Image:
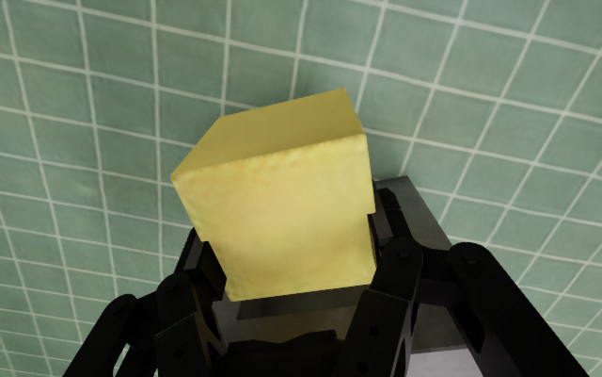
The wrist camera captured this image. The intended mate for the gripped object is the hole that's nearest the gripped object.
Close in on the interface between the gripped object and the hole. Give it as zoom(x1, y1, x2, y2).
zoom(160, 7, 530, 377)
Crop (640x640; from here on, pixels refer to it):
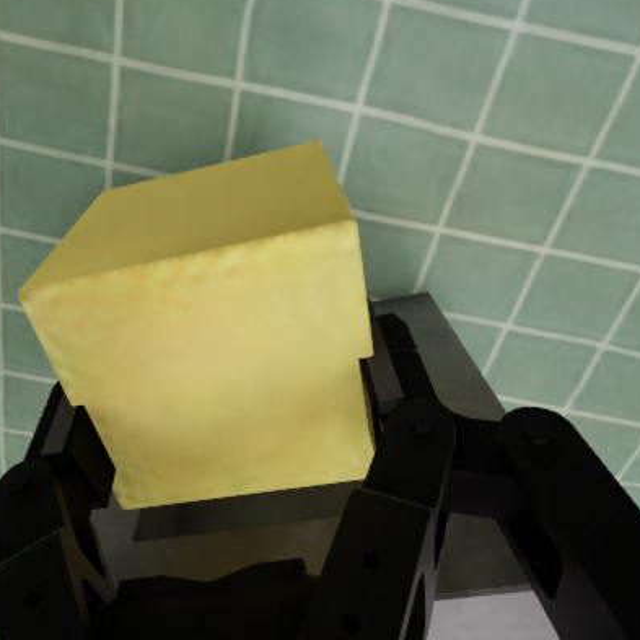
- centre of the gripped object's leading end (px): (252, 409)
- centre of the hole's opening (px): (260, 440)
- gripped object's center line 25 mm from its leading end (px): (235, 345)
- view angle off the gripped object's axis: 50 degrees
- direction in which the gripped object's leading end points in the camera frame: [0.21, 0.84, 0.49]

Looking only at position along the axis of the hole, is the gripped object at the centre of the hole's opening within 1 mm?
no
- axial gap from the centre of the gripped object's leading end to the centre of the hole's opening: 13.6 mm
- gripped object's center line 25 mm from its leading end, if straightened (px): (234, 343)

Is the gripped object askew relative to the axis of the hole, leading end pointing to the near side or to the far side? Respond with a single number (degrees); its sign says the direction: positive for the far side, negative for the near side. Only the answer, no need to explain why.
3

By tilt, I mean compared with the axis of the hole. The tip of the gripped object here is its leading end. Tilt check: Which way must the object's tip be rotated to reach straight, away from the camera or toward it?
The tip must be rotated 3° toward the camera.

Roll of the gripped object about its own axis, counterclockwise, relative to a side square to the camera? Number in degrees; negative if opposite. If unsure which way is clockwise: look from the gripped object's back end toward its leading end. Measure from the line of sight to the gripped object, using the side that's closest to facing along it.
-11
